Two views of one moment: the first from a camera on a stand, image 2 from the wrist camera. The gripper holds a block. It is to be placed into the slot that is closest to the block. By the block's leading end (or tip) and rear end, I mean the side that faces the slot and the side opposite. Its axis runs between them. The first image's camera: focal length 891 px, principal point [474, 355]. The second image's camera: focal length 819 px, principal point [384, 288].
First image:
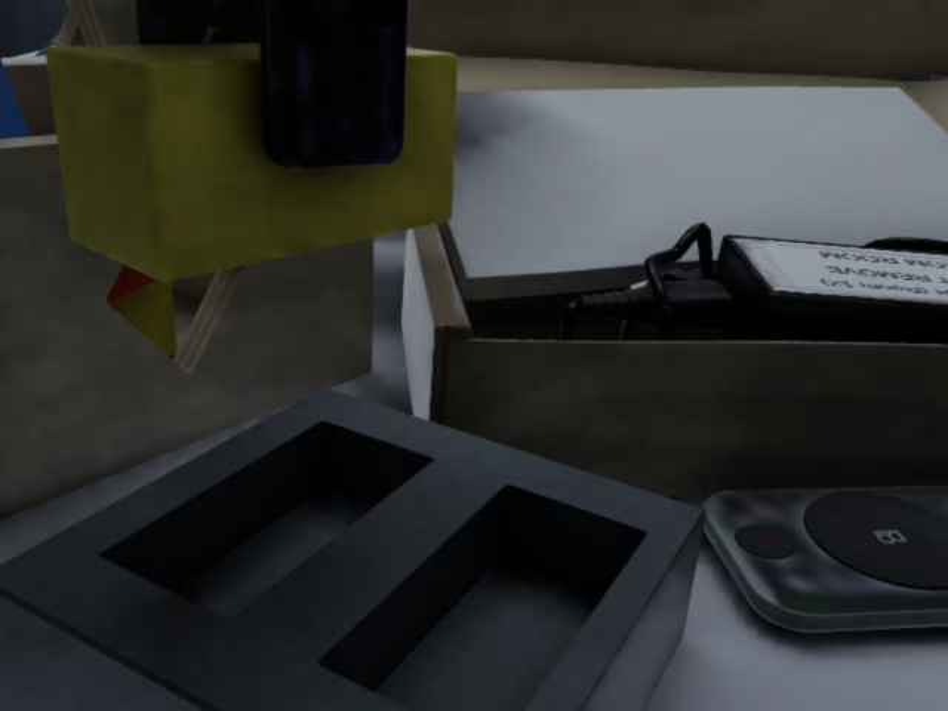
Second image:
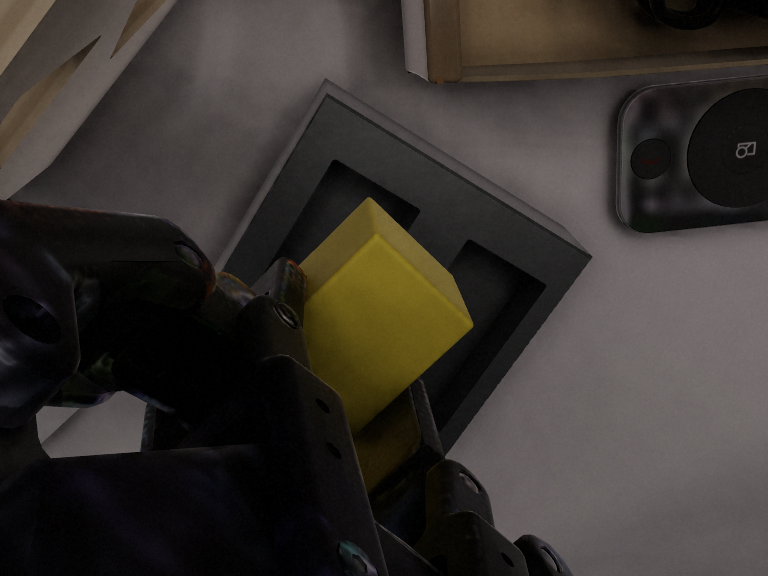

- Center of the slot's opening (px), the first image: [284, 501]
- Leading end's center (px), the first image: [275, 230]
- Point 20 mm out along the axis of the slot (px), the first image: [280, 405]
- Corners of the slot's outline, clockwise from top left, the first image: [96, 554], [322, 420], [435, 459], [228, 620]
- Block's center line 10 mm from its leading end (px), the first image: [273, 171]
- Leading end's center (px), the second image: [324, 321]
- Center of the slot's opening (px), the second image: [324, 269]
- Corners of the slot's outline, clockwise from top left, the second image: [333, 158], [421, 210], [316, 369], [231, 325]
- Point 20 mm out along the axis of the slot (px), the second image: [326, 294]
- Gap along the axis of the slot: 50 mm
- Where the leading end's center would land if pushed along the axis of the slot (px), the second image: [321, 251]
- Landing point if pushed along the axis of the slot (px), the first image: [284, 485]

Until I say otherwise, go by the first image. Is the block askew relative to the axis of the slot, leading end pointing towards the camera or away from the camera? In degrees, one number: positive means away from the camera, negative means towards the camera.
-1

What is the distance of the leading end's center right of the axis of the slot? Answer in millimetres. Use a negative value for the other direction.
0

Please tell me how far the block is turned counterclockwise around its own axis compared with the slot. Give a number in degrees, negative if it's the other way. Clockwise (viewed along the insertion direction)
-13

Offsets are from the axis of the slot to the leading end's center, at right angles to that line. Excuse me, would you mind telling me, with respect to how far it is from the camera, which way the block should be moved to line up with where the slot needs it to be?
Nearer the camera

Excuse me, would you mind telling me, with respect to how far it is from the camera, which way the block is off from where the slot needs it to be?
Too far from the camera
